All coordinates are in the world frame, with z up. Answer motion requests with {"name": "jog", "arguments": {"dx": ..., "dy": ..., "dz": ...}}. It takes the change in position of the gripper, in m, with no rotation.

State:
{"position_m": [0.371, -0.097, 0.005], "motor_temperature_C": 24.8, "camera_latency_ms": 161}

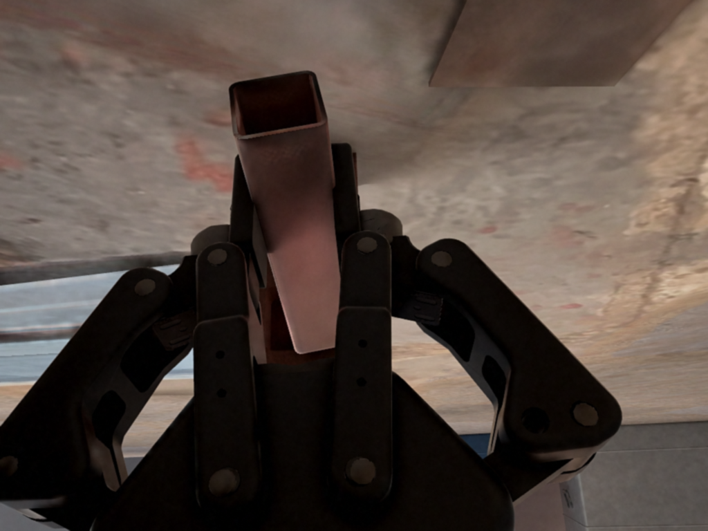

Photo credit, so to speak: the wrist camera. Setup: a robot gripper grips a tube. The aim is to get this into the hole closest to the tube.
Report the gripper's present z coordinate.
0.005
